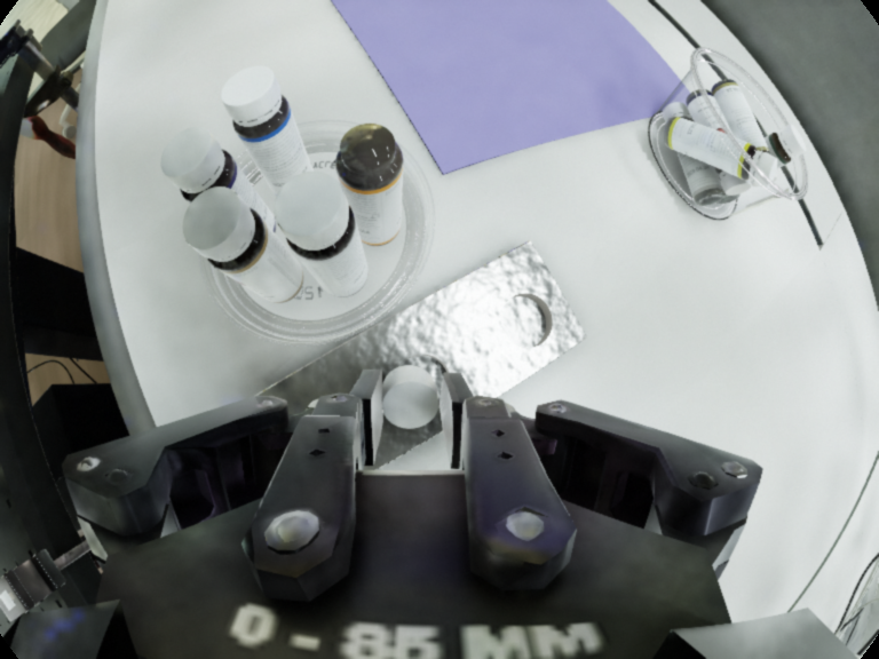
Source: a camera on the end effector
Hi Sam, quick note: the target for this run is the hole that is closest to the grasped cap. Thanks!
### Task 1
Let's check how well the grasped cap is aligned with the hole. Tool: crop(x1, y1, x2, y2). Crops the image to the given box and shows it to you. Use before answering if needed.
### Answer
crop(310, 320, 460, 470)
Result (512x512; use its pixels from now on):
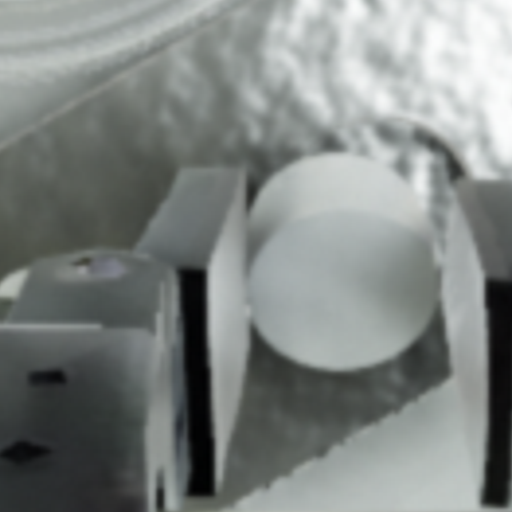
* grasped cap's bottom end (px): (334, 230)
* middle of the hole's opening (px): (383, 216)
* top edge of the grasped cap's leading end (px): (338, 151)
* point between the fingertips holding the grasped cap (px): (342, 257)
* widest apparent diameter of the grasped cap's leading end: 177 px
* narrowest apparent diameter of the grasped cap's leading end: 151 px
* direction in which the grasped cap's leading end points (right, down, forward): [-0.14, -0.36, 0.92]
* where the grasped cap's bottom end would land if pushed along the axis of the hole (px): (332, 227)
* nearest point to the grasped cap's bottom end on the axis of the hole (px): (390, 218)
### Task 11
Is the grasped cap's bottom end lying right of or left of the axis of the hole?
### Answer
left
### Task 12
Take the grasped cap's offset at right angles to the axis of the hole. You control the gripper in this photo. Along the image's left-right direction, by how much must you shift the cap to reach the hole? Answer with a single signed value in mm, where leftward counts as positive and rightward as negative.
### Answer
-6 mm
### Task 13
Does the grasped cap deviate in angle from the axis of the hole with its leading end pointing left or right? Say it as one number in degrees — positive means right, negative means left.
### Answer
-3
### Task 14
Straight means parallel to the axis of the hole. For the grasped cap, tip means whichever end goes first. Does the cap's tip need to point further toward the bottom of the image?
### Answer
Yes
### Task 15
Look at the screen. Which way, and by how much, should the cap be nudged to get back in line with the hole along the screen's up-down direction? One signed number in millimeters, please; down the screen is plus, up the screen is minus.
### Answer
-1 mm
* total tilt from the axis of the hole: 28°
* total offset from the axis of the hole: 0.7 cm
